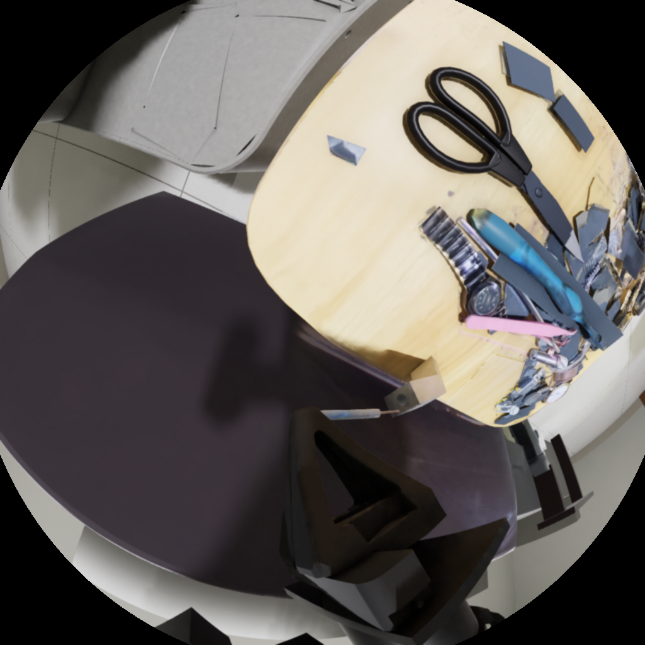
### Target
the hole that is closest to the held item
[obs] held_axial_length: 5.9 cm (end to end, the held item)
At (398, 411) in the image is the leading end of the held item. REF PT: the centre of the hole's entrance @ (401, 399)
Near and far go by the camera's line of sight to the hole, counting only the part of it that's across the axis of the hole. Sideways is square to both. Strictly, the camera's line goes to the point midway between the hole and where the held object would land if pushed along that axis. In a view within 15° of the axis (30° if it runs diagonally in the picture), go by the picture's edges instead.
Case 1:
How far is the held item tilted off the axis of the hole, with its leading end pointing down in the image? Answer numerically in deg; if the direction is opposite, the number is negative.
12
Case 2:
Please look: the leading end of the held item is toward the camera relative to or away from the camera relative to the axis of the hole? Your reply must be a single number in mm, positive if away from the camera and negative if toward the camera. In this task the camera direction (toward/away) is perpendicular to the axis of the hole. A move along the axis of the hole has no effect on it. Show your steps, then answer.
Leading end at (398, 411), hole at (401, 399)
Gap along the axis ≈ 9.7 mm
Pushed straight in, it lands at (407, 408)
Its miss has a component of 2.7 px toward the camera
Scale that way ≈ 1.23 px/mm
Offset = 2.7 / 1.23 = 2.2 mm
=> -2.2
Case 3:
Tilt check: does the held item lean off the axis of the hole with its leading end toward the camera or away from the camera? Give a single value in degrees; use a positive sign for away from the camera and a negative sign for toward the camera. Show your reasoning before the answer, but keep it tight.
If it were straight, the held item would be seen about 38° from end-on
It's seen about 56° from end-on
Its tail end leans 56 - 38 = 18° away from the camera, so its leading end points toward the camera
=> -18
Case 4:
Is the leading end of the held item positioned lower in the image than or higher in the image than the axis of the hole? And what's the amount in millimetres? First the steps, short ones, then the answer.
Leading end at (398, 411), hole at (401, 399)
Gap along the axis ≈ 9.7 mm
Pushed straight in, it lands at (407, 408)
Its miss has a component of 10.0 px down in the image
Scale that way ≈ 1.5 px/mm
Offset = 10.0 / 1.5 = 6.7 mm
=> 6.7 mm lower
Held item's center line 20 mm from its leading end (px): (369, 413)
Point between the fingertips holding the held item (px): (302, 411)
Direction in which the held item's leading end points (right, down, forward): [0.96, 0.10, 0.26]
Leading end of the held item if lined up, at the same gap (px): (392, 402)
